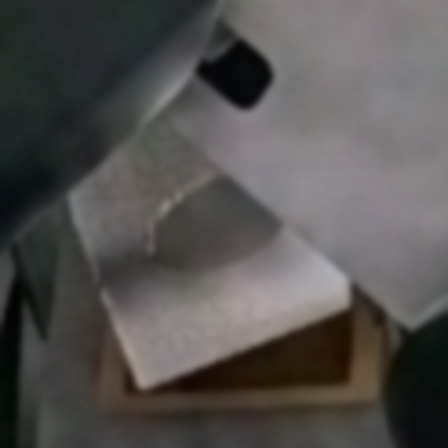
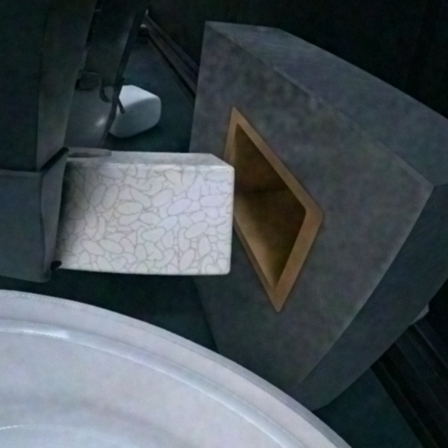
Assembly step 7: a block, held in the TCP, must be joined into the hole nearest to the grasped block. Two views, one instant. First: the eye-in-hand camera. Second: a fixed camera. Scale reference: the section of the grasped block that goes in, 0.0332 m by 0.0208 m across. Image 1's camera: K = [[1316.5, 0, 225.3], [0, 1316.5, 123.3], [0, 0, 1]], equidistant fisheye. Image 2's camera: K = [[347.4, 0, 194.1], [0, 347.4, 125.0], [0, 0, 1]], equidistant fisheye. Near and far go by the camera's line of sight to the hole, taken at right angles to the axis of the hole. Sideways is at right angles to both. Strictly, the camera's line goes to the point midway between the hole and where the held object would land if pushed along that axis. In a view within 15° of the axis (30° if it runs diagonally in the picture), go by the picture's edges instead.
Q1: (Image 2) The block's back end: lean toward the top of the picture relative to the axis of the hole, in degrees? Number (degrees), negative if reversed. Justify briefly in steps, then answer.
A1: Leading end at (220, 204)
30 mm back along its center line: (87, 200)
If it were straight, that would be at (84, 211)
The difference has a component of 12.0 px toward the top of the picture
At about 4.57 px/mm, that's 12.0 / 4.57 = 2.6 mm
Its back end leans asin(2.6 / 30) = 5° that way, so its leading end points toward the bottom of the picture
Final answer: 5

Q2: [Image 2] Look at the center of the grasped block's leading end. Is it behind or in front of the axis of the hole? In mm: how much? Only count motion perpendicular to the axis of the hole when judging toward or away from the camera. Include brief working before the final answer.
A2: Image 2: leading end at (220, 204), hole at (255, 201)
Image 1: leading end at (222, 294), hole at (239, 319)
Let g be the gap along the axis, d the offset away from image 2's camera, and s the offset downward in image 2
s ≈ -0.2 mm
In image 2 it looks 7.8 mm out along the axis: 0.9 g + 0.43 d = 7.8
In image 1 it looks 0.1 mm across the axis (right is positive): 1.0 d - 0.07 s = 0.1
Solving: g = 8.6 mm, d = 0.1 mm
Final answer: 0.1 mm behind

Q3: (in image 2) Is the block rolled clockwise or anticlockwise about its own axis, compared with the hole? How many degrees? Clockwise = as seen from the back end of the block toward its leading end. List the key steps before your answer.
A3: Across its leading end, its midline runs from (218, 247) to (222, 158)
Matched to the hole, that would run from (216, 236) to (225, 165)
So it's rolled about 27° anticlockwise
Final answer: 27 degrees anticlockwise

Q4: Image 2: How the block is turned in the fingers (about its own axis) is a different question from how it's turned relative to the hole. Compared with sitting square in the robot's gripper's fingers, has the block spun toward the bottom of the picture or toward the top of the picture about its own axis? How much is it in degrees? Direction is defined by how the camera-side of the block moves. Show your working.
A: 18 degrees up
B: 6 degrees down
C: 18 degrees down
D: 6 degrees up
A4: Across its leading end, its midline runs from (218, 247) to (222, 158)
Square in the fingers, that would run from (217, 241) to (224, 161)
So it's rolled about 18° toward the top of the picture
Final answer: A

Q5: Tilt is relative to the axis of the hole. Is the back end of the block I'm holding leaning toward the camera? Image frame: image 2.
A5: No.

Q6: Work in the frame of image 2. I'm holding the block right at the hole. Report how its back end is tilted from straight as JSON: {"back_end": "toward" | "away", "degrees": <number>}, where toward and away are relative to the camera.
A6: {"back_end": "away", "degrees": 11}
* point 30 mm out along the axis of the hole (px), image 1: (169, 223)
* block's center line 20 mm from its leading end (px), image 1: (205, 219)
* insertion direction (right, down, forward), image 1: [0.32, 0.55, 0.77]
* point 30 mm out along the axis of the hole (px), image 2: (124, 211)
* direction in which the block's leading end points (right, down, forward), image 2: [1.00, 0.03, 0.06]
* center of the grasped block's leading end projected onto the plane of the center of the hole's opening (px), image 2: (254, 200)
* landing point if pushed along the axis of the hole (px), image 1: (241, 320)
